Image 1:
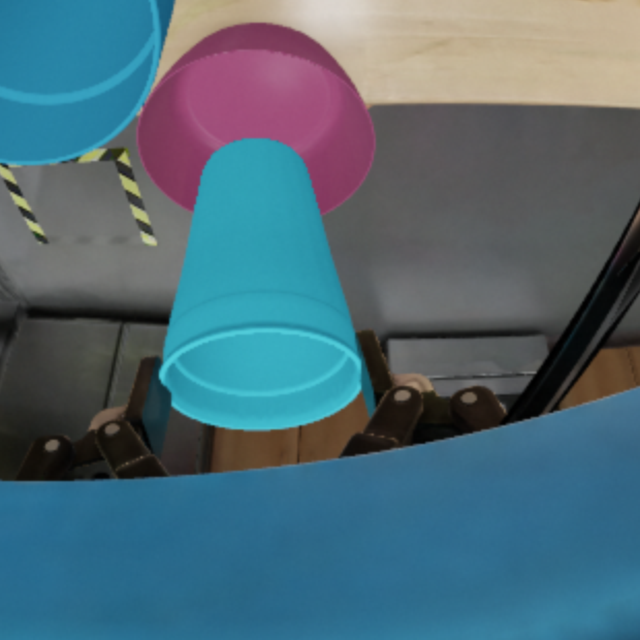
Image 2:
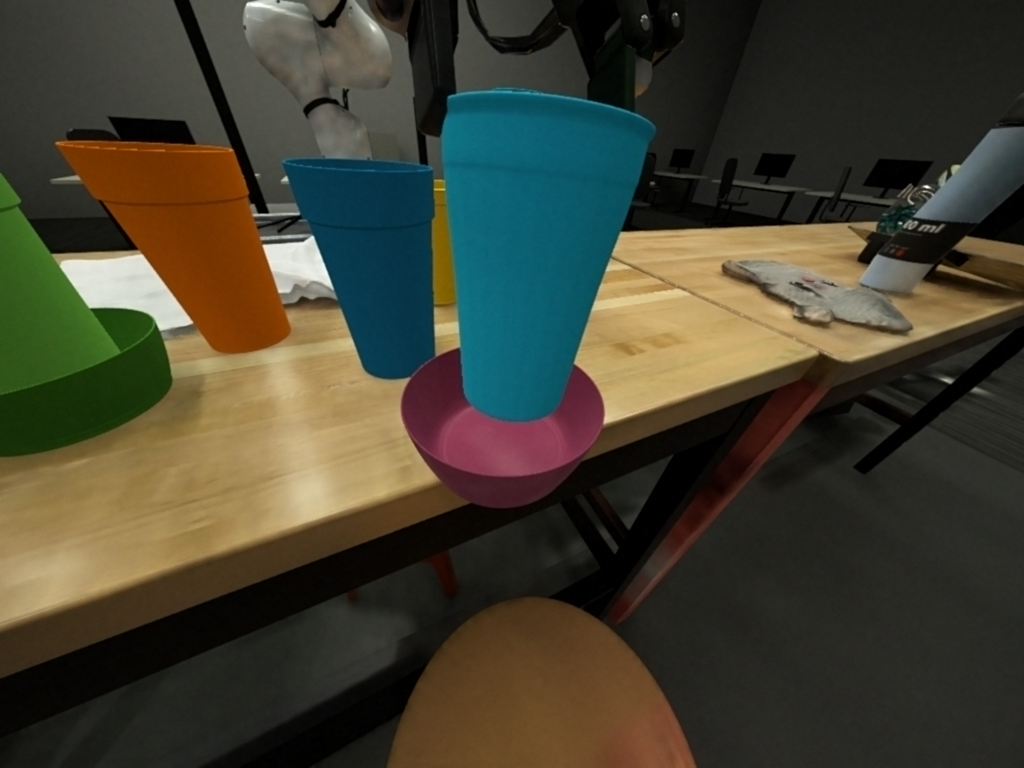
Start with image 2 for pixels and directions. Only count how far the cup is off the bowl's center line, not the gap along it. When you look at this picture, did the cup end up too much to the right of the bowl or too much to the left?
right
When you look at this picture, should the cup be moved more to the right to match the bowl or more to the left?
left
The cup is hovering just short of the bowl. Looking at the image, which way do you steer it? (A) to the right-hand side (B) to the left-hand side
B
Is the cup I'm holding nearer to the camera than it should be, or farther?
It's nearer than it should be.
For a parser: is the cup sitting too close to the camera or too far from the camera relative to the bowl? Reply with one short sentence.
It is too close to the camera.
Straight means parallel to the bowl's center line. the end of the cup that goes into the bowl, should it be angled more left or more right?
right
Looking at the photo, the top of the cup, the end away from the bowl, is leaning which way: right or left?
right
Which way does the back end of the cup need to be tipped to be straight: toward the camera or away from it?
The back end needs to be tipped toward the camera.
